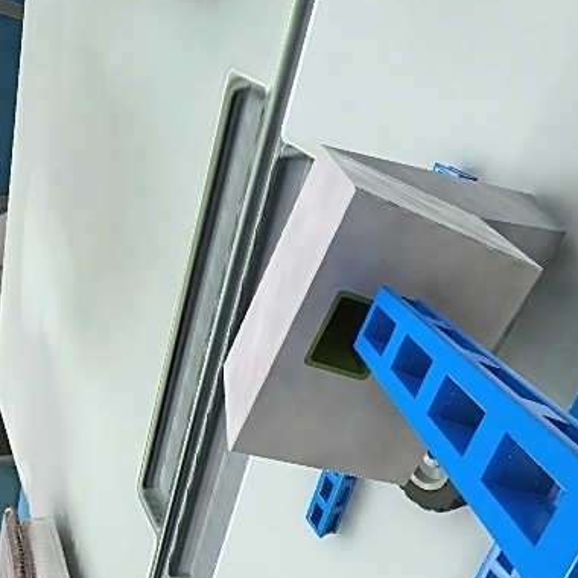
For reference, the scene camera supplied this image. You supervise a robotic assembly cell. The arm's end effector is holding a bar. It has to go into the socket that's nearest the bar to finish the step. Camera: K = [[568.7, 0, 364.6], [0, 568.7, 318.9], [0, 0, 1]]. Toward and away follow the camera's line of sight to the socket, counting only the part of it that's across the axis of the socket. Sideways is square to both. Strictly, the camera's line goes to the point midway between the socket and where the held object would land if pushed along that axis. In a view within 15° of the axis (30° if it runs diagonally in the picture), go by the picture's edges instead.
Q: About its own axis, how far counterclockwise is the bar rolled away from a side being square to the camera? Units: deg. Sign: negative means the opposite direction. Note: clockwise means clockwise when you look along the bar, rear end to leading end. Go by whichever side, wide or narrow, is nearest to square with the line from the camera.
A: 23
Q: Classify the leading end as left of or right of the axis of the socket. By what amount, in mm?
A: right, 5.6 mm
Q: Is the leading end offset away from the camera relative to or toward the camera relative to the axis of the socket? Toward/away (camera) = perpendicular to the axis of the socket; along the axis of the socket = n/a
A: toward
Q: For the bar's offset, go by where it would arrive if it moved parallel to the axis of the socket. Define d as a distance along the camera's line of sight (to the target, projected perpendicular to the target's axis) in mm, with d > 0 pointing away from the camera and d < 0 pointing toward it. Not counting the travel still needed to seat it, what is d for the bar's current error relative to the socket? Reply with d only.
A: -2.4
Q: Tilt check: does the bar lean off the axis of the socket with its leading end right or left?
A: left
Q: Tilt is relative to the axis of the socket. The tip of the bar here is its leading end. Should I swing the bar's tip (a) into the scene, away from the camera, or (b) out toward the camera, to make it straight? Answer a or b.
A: b
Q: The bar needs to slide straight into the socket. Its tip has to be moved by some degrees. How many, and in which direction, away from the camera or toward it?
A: 8 degrees, toward the camera.
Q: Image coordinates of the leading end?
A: (389,324)
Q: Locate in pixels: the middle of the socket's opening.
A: (353,337)
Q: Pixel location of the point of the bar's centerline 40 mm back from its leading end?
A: (551,489)
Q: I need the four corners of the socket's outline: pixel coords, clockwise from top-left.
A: (341,295), (397,314), (364,375), (309,360)
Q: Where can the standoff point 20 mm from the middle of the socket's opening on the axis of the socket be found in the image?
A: (390,420)
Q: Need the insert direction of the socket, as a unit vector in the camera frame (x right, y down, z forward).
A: [-0.24, -0.48, 0.84]
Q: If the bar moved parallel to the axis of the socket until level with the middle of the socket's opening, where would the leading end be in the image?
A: (380,308)
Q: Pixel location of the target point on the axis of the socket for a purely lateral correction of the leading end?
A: (360,354)
